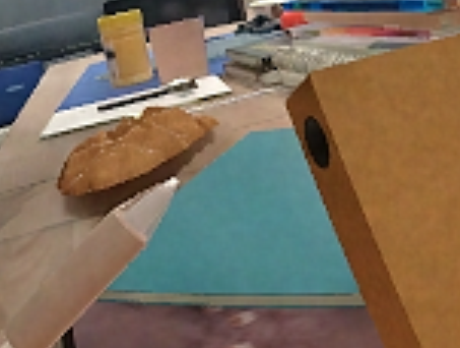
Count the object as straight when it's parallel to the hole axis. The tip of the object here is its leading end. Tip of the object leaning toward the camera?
Yes

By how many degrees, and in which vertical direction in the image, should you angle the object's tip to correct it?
27° down

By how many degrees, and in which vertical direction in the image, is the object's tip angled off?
27° up

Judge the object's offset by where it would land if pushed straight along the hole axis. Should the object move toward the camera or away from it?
away

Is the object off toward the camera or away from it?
toward

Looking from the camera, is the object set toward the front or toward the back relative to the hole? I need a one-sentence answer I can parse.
It is set toward the front.

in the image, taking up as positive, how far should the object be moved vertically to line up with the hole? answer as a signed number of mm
-2 mm

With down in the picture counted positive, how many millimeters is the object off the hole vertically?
-2 mm
